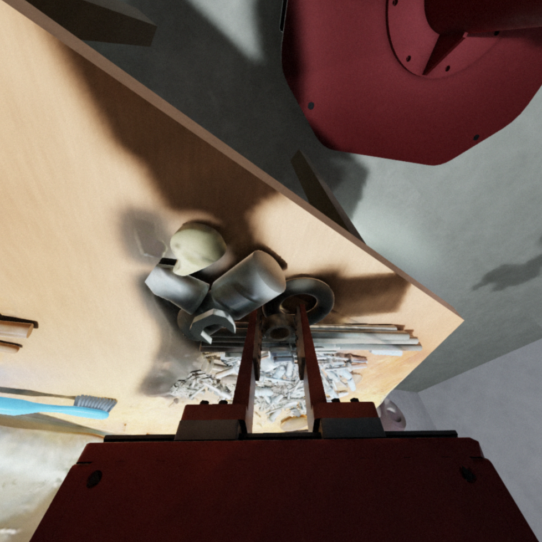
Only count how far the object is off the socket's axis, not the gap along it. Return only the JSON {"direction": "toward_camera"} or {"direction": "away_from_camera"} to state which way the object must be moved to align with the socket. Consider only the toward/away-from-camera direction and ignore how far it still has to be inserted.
{"direction": "toward_camera"}
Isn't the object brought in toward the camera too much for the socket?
No
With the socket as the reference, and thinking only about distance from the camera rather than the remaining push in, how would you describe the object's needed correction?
Closer to the camera
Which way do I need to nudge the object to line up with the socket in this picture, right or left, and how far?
Right, 16.4 mm
